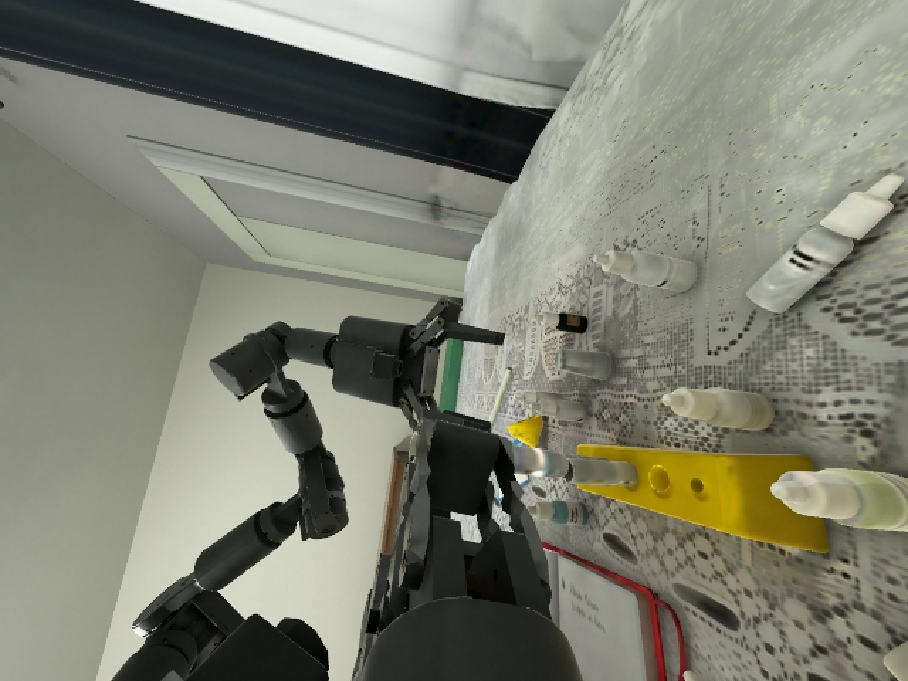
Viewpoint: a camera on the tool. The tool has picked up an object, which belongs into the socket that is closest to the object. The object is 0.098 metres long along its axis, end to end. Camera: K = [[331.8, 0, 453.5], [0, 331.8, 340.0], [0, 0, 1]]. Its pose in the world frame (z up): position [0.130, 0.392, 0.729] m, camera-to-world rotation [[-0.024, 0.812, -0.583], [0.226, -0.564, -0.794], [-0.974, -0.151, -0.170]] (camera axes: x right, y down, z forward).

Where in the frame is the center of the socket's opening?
(658, 478)

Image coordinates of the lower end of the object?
(563, 465)

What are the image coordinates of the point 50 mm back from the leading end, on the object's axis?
(492, 457)

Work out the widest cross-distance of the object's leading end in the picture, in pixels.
22 px

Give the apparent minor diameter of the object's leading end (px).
13 px

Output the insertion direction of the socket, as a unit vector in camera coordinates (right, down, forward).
[0.97, 0.15, 0.17]

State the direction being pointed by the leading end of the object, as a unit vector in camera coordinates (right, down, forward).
[0.93, 0.21, 0.31]

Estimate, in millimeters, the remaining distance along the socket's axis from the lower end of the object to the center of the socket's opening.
66 mm

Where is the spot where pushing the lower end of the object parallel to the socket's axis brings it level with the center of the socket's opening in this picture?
(654, 473)

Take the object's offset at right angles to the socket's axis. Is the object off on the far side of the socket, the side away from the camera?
Yes

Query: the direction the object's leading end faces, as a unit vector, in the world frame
[-0.03, -0.15, -0.99]

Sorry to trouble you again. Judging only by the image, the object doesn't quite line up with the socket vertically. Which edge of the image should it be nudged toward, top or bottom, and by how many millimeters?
Bottom, 3 mm

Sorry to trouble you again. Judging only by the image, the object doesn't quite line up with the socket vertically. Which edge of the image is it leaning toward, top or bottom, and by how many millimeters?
Top, 3 mm

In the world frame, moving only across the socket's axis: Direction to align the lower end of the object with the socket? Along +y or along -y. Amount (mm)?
+y, 2 mm

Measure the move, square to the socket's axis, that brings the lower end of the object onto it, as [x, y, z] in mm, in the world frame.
[3.5, 2.1, 0.0]

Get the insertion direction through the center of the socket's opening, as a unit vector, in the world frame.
[0.00, 0.00, -1.00]

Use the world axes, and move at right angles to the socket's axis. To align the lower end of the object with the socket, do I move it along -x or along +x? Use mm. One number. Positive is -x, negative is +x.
-4

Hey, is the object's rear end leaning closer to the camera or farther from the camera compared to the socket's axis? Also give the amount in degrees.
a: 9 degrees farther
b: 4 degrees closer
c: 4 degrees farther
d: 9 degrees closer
d

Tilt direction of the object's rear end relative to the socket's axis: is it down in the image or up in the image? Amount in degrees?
up, 1 degree

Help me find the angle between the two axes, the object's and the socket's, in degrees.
9 degrees
